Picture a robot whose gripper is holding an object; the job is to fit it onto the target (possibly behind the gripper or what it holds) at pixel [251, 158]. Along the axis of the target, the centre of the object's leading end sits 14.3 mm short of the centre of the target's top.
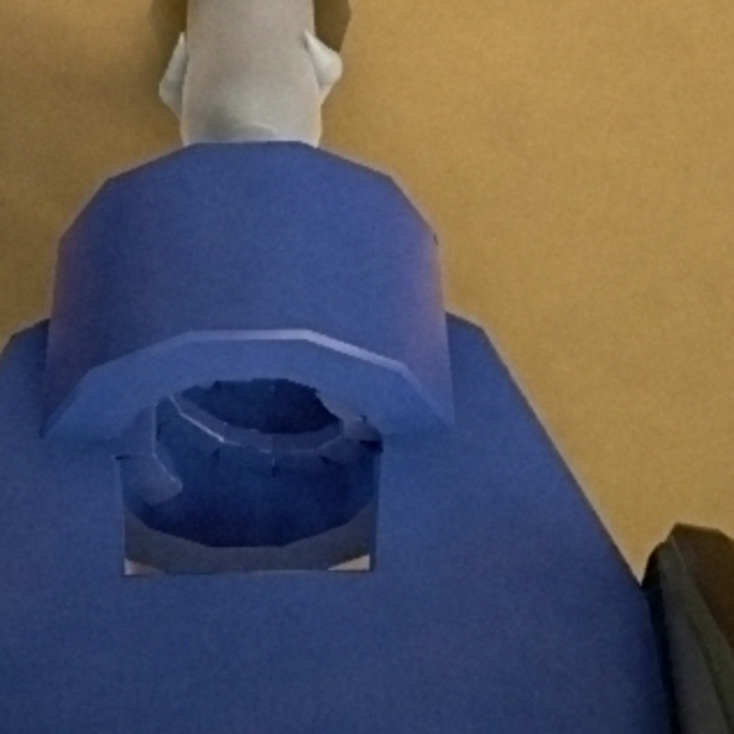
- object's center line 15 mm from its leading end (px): (247, 517)
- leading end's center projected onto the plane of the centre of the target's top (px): (248, 122)
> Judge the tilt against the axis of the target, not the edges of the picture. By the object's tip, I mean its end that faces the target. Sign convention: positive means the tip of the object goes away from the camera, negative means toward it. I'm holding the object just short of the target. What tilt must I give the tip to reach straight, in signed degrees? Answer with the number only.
16
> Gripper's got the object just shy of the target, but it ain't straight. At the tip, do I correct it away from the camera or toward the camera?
Away
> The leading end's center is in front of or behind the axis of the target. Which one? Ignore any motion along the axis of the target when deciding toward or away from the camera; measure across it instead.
in front
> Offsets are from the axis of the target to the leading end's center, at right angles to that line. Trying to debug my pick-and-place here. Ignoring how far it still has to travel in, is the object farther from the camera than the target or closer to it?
Closer
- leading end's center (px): (248, 262)
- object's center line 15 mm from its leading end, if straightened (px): (249, 455)
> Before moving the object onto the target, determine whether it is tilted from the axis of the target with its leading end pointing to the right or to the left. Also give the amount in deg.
0 deg
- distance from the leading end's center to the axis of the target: 3 mm
